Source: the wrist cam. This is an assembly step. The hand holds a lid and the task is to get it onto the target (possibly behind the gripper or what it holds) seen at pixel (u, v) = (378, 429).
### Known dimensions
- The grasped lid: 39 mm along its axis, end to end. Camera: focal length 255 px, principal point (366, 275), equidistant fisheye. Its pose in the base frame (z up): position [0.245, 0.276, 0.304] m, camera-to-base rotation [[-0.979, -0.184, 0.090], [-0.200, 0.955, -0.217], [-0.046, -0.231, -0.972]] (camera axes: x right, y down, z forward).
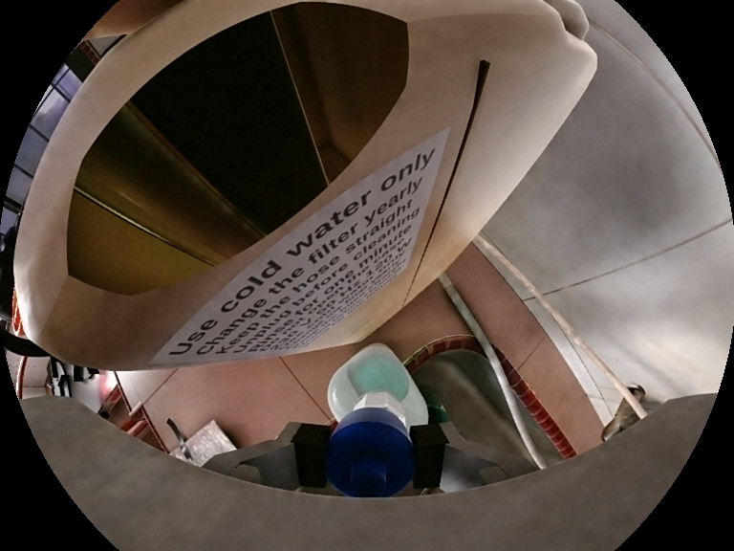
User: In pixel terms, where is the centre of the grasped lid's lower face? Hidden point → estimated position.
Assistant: (370, 440)
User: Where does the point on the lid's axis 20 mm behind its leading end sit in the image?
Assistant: (369, 460)
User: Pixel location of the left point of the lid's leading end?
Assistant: (333, 438)
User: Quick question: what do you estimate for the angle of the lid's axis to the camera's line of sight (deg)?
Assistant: 19
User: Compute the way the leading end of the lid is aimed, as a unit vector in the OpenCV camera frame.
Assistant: [0.04, 0.30, 0.95]
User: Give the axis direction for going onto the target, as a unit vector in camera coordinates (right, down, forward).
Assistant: [0.05, 0.23, 0.97]
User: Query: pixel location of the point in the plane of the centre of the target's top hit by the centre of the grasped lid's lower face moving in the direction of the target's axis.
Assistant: (371, 437)
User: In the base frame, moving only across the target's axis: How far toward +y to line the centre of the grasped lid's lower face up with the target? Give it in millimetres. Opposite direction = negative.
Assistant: -4
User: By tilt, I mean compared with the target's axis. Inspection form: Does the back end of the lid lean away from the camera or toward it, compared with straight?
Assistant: The back end leans 4° toward the camera.
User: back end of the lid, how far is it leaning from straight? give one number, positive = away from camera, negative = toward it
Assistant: -4°
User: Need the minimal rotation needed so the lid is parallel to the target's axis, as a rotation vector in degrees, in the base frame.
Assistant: [-4, 0, 0]
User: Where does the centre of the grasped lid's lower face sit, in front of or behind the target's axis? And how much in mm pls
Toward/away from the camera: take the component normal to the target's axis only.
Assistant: 4 mm behind
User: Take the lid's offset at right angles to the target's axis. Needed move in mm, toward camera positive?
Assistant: 4 mm
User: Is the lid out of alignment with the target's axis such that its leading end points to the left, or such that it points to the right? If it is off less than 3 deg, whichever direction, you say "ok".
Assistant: ok
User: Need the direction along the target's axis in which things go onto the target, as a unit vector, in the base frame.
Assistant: [0.00, 0.00, -1.00]
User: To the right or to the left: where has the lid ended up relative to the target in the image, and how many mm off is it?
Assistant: To the left, 3 mm
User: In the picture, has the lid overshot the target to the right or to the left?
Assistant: It has overshot to the left.
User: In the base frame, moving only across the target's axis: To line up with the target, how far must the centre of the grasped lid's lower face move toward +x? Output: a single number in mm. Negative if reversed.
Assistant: -2
